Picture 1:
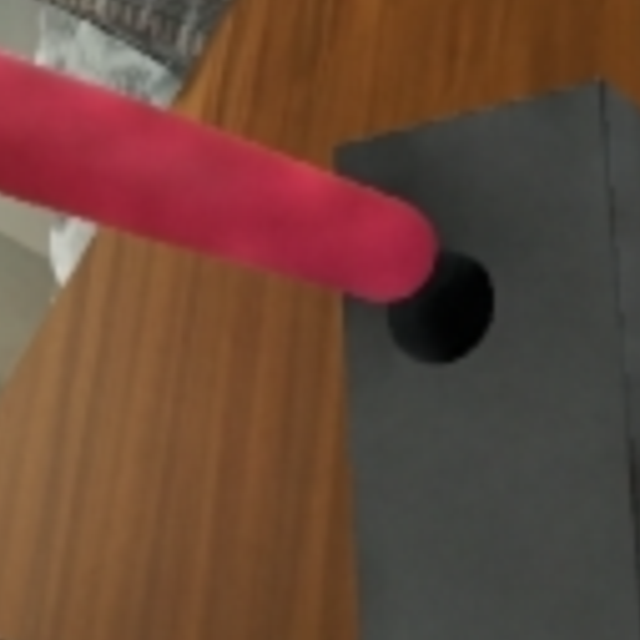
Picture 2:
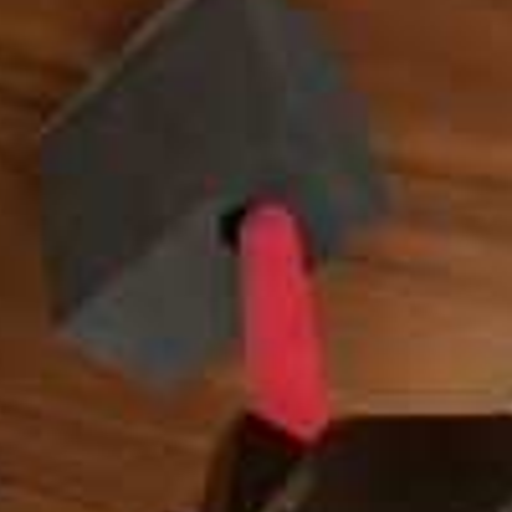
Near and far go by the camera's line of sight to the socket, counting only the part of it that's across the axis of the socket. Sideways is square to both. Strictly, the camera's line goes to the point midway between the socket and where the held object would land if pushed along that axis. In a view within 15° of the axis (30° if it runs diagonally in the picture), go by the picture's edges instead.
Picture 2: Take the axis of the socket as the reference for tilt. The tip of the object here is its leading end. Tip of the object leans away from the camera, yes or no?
Yes
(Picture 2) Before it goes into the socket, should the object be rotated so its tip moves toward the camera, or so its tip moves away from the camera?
It should be rotated so its tip moves toward the camera.
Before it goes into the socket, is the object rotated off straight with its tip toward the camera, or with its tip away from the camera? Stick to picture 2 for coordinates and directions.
It's rotated with its tip away from the camera.
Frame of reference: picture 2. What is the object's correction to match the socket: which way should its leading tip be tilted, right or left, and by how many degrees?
Left, 4 degrees
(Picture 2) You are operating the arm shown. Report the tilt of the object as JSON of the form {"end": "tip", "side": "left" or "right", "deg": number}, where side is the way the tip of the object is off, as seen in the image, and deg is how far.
{"end": "tip", "side": "right", "deg": 4}
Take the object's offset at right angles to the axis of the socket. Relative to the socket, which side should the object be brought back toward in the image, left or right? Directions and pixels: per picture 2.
Left
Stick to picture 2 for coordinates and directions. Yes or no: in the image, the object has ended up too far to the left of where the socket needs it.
No
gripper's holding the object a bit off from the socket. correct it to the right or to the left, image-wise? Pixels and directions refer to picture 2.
to the left
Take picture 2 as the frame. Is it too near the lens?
Yes
